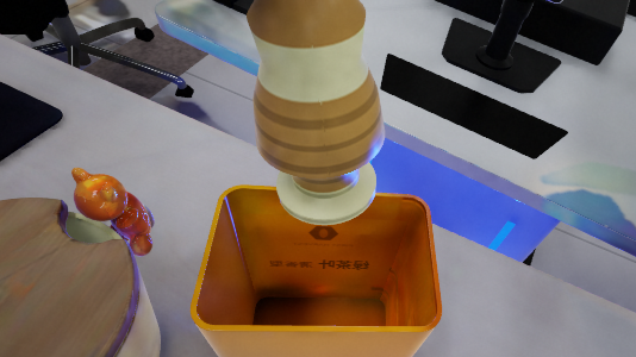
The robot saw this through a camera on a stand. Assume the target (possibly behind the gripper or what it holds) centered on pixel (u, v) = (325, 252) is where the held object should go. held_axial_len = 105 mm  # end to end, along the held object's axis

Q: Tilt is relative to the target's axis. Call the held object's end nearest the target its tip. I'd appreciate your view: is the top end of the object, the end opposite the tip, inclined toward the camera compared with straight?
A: No
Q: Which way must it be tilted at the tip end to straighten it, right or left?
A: left
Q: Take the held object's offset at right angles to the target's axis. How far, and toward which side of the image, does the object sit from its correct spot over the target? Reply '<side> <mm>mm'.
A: left 1mm
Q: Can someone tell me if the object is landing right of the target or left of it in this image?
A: It's landing left of it.
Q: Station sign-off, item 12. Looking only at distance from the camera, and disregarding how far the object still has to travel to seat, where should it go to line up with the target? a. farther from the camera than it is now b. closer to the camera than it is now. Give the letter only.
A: b
